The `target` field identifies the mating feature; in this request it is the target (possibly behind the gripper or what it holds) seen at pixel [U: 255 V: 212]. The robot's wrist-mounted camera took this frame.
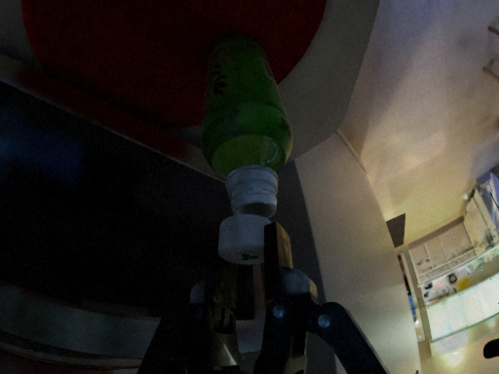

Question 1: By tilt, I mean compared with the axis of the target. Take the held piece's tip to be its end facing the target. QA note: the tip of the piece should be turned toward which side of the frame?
Left
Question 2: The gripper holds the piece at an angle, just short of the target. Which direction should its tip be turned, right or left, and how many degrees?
Left, 5.3 degrees
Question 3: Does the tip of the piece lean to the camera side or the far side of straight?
It leans to the far side, by 3.6°.
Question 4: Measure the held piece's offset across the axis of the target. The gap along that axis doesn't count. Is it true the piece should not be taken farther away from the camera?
Yes
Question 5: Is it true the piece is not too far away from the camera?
No
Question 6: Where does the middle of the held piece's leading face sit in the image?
(246, 227)
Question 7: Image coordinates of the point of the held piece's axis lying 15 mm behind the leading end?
(246, 251)
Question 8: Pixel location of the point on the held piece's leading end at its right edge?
(273, 226)
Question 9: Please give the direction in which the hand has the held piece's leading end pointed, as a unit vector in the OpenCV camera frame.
[0.01, -0.78, 0.62]
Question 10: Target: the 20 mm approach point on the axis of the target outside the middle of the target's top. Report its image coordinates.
(258, 245)
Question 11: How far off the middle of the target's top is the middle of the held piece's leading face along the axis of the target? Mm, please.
7.5 mm
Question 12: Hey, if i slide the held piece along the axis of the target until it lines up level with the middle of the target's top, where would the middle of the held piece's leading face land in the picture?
(245, 215)
